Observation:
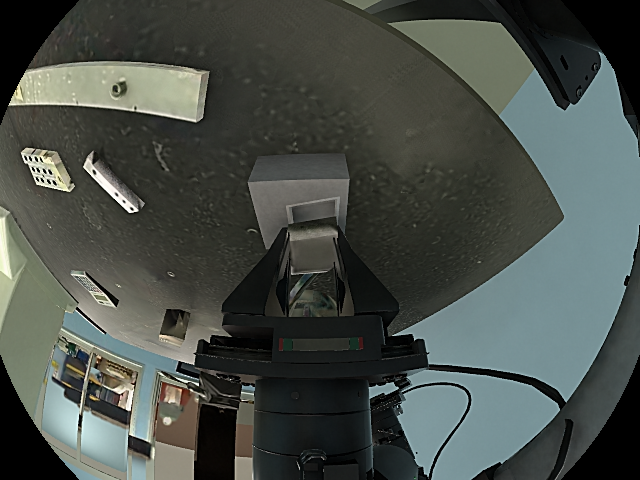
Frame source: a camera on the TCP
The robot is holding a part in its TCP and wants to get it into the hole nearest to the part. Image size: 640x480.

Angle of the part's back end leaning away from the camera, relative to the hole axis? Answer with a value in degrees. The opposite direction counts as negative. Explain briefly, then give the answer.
If it were straight, the part would be seen about 49° from end-on
It's seen about 48° from end-on
Its back end leans 49 - 48 = 1° toward the camera, so its leading end points away from the camera
So: -1
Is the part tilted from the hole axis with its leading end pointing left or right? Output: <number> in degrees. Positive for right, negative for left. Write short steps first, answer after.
Leading end at [312, 236]
20 mm back along its center line: [312, 258]
If it were straight, that would be at [312, 258]
The difference has a component of 0.1 px right
At about 1.49 px/mm, that's 0.1 / 1.49 = 0.1 mm
Its back end leans asin(0.1 / 20) = 0° that way
So: 0
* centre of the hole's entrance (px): [313, 220]
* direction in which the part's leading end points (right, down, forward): [-0.01, -0.76, 0.65]
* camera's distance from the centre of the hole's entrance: 18.4 cm
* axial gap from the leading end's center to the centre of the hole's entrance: 18.8 mm
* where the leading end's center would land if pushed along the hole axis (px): [312, 218]
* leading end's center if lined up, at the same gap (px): [313, 238]
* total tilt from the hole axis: 0°
